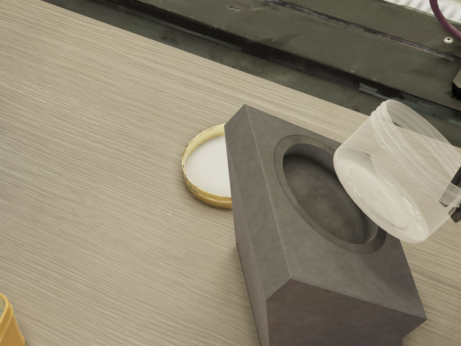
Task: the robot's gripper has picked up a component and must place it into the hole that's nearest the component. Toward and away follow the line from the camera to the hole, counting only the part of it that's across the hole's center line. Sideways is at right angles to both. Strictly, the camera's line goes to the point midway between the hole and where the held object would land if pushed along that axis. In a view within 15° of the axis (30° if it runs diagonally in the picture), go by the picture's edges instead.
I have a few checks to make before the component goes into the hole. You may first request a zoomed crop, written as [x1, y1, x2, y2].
[211, 96, 461, 346]
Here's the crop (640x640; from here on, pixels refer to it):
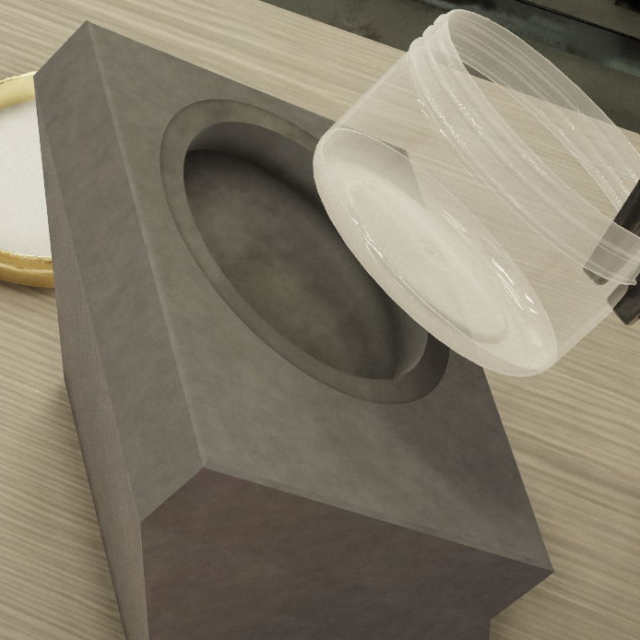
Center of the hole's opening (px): x=308, y=247
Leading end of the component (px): x=420, y=265
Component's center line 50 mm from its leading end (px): x=559, y=132
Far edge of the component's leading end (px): x=452, y=235
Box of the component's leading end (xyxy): [309, 155, 529, 380]
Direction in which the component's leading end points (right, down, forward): [-0.64, 0.67, 0.38]
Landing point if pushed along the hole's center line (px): x=364, y=314
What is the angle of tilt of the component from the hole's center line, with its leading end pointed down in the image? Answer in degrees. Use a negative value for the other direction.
2.2
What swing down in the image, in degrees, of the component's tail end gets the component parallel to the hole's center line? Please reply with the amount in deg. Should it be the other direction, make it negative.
2.2
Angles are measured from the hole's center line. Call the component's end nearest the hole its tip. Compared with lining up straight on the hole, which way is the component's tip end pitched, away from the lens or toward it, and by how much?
Toward the lens, 10.3°
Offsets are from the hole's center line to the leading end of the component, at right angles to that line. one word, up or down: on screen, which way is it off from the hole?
down
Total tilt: 10.5°
